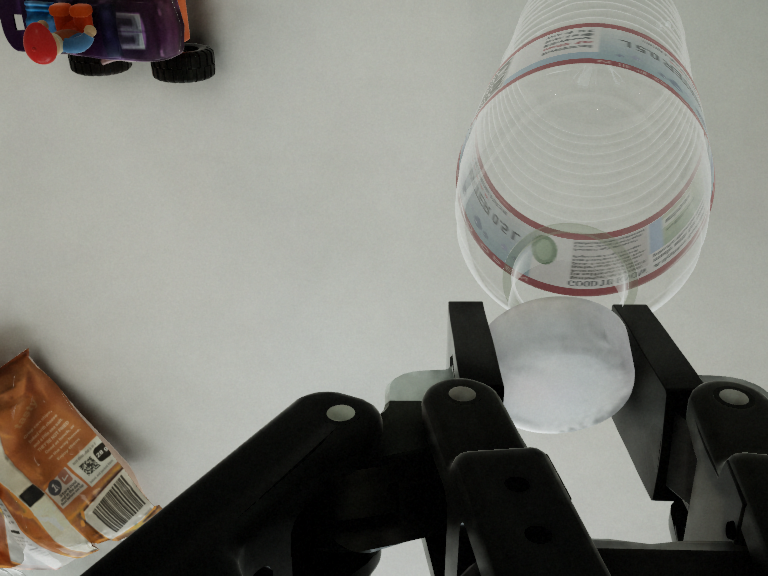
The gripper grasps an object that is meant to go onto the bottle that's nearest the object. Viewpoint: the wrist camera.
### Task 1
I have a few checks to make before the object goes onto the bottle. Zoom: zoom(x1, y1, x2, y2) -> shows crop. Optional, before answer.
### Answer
zoom(450, 190, 690, 430)
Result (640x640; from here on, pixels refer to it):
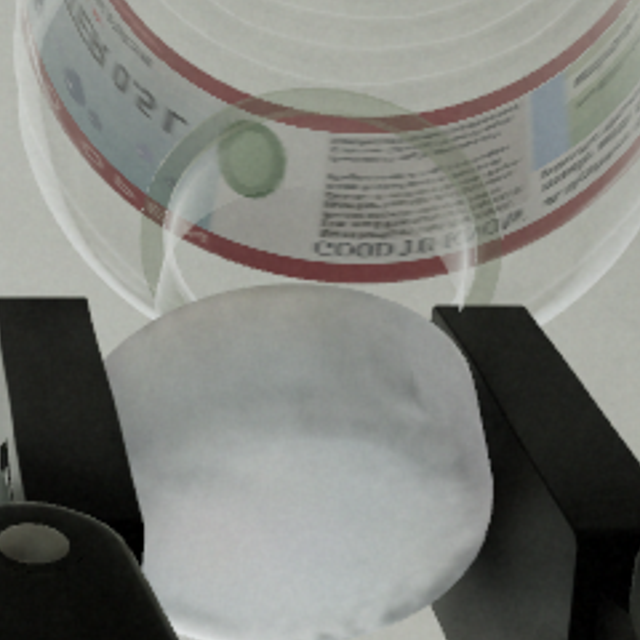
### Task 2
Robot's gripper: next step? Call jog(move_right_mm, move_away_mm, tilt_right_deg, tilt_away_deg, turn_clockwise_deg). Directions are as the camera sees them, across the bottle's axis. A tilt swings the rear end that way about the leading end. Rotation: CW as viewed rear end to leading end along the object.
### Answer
jog(1.1, -3.4, -14, -14, 0)
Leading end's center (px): [272, 415]
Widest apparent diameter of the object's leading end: 399 px
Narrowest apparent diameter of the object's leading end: 254 px
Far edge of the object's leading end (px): [241, 535]
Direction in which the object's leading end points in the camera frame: [0.03, -0.71, 0.70]
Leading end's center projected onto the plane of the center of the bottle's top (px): [282, 354]
